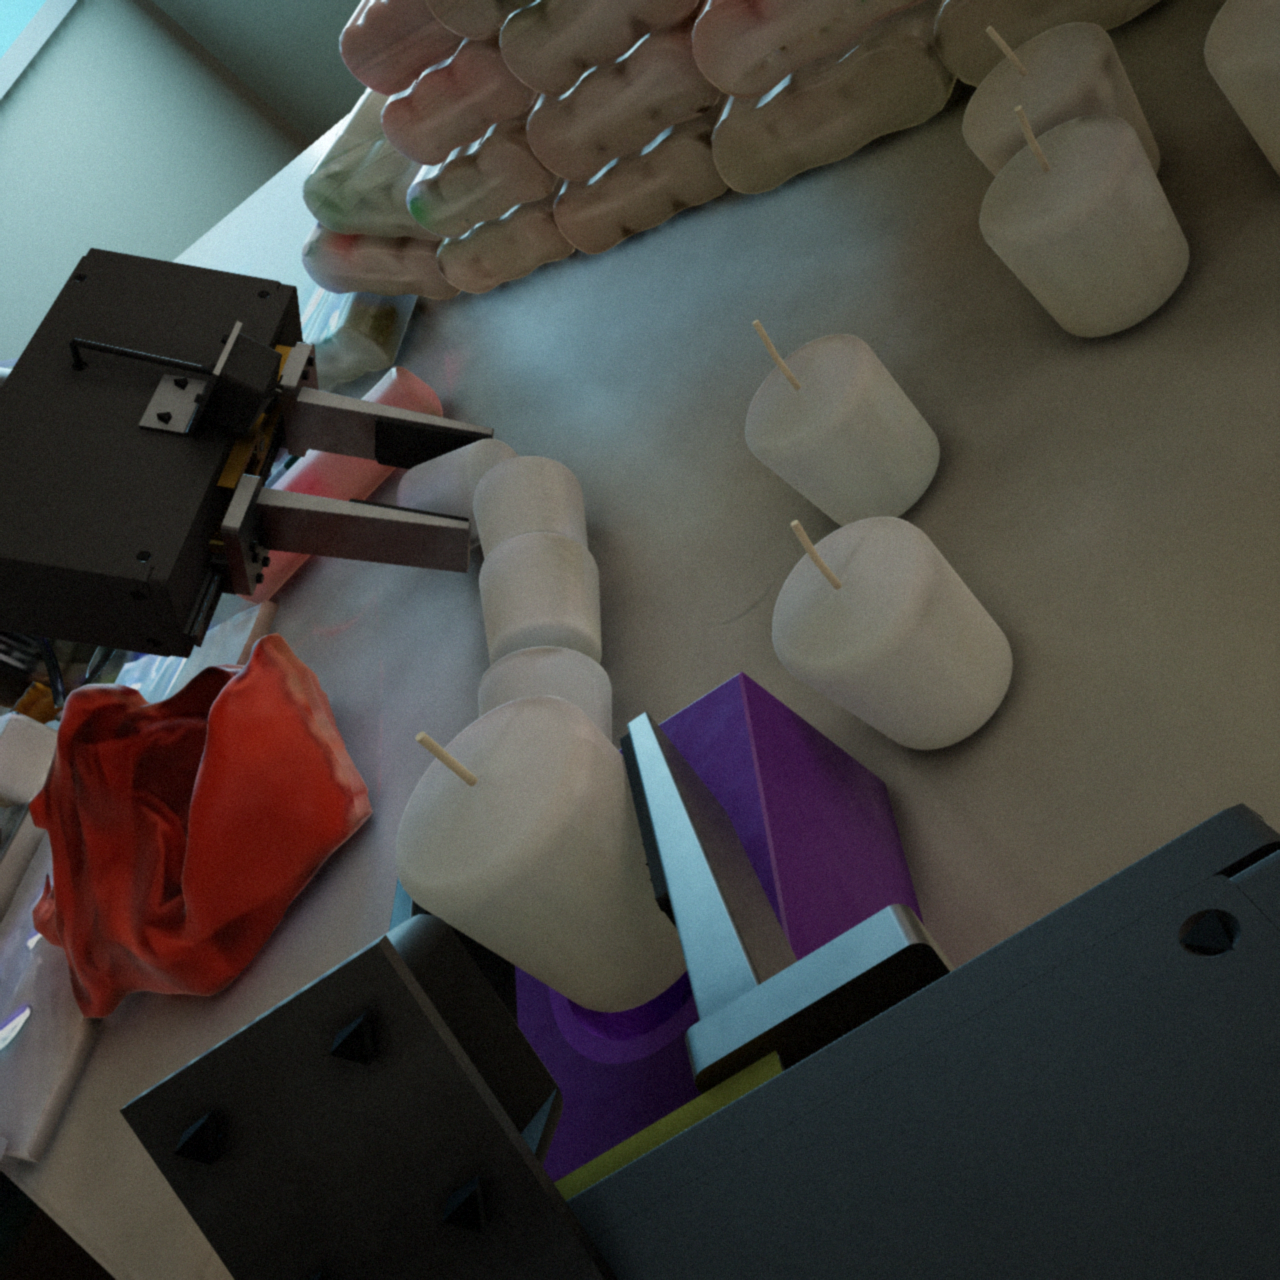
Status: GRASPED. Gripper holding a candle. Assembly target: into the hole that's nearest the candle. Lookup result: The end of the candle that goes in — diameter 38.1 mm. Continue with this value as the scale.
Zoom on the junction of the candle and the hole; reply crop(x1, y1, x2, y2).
crop(320, 510, 1070, 1260)
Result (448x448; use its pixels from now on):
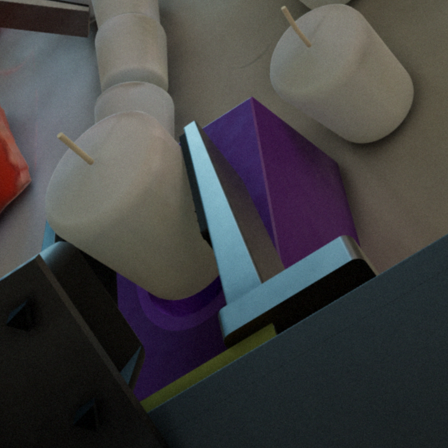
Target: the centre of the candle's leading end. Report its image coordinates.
(191, 246)
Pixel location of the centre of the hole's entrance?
(191, 251)
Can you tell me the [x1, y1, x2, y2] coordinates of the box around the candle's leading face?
[145, 196, 240, 302]
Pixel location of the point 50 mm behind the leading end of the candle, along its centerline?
(77, 150)
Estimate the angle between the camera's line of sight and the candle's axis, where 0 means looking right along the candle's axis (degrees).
48°
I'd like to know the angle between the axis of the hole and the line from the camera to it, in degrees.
49°
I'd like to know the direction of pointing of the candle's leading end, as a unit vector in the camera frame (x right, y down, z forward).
[0.58, 0.61, 0.54]
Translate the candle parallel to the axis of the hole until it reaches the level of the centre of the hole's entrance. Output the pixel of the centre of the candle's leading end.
(205, 254)
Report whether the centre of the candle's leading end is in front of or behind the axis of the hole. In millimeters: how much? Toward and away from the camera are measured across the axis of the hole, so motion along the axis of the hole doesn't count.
in front, 6.3 mm
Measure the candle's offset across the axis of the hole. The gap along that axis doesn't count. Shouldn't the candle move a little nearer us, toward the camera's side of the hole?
No
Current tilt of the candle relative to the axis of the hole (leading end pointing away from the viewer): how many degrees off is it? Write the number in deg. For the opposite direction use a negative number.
1
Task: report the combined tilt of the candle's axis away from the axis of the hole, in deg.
9°
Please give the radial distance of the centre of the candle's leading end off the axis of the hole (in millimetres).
6.4 mm
